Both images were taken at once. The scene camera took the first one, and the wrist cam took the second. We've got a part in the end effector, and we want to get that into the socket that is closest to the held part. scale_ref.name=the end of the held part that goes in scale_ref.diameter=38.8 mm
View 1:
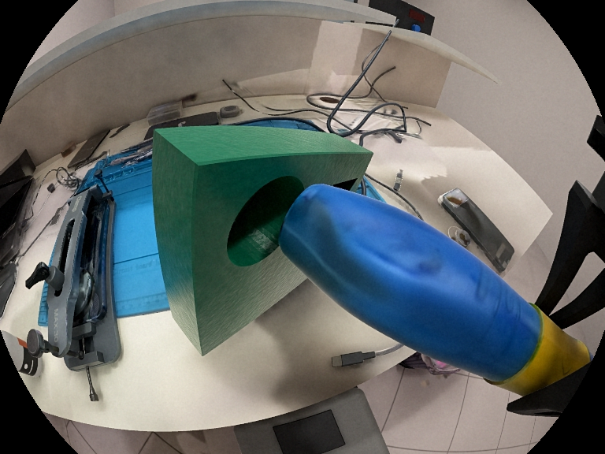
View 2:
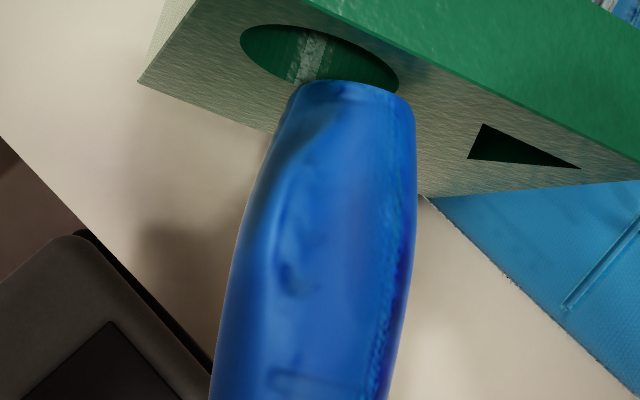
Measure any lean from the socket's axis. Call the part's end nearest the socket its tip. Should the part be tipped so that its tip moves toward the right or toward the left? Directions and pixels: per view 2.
Its tip should move toward the right.
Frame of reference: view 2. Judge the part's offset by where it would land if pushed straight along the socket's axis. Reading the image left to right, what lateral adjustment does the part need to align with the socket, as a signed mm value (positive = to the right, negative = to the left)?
-10.4 mm
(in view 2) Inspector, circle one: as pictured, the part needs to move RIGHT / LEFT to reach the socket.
Left
